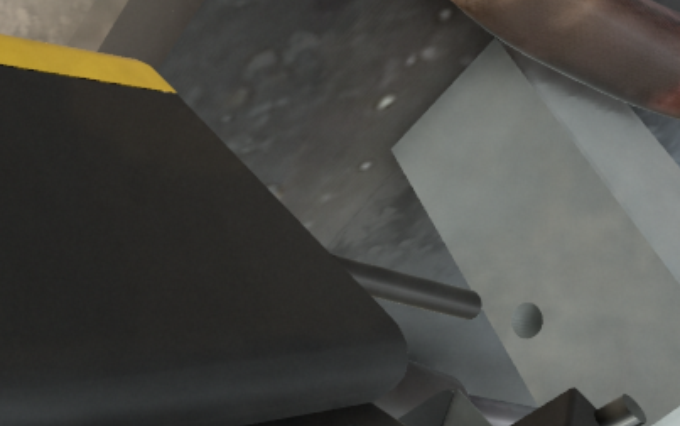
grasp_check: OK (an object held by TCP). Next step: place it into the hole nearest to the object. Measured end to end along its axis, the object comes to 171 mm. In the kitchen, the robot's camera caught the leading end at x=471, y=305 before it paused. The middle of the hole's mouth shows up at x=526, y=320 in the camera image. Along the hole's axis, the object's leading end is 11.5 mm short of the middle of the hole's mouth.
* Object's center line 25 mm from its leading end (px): x=364, y=275
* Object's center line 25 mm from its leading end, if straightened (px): x=358, y=283
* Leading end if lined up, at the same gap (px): x=478, y=311
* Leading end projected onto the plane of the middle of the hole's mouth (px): x=519, y=314
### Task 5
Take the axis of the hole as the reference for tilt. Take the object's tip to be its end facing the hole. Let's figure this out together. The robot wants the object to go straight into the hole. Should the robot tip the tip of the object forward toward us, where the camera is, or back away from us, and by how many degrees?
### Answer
Forward toward us, 2 degrees.
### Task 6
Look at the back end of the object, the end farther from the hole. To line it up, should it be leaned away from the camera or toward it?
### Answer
Away
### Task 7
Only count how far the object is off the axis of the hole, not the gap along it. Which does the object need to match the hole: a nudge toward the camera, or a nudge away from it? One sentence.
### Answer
It needs a nudge toward the camera.
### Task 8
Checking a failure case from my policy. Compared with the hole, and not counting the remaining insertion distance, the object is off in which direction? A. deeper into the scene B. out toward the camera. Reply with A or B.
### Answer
A
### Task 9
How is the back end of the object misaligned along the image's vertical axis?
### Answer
Tilted up
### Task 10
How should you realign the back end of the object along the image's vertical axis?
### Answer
Tilt it down
